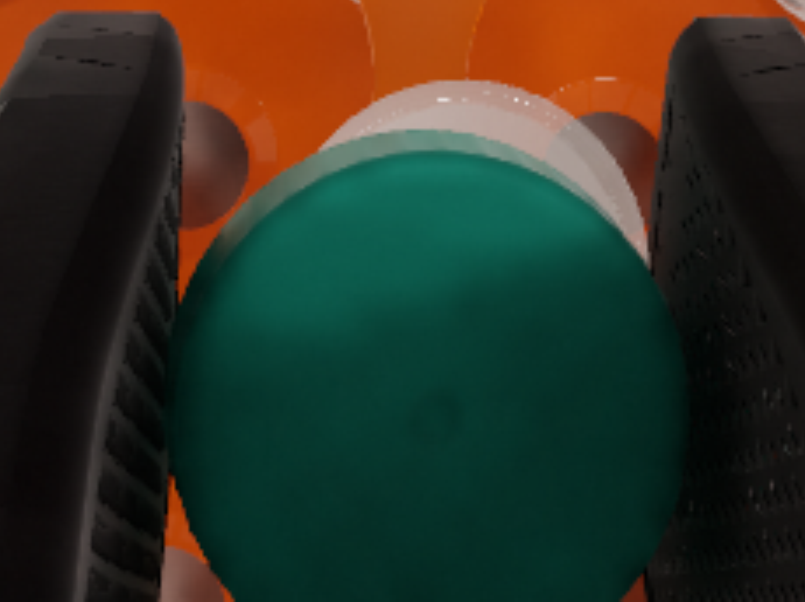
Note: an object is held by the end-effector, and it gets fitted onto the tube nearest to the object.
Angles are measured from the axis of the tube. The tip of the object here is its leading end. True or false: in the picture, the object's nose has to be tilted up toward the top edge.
False
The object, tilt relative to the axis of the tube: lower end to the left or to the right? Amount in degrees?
Left, 1 degree
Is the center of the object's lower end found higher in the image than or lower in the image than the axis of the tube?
Lower
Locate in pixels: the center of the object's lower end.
(419, 388)
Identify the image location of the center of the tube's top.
(463, 266)
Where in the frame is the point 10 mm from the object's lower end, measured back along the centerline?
(432, 413)
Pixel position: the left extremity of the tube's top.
(274, 265)
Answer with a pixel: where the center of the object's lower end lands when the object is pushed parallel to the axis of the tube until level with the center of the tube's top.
(415, 392)
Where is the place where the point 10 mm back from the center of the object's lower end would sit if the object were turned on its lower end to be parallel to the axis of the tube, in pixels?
(429, 378)
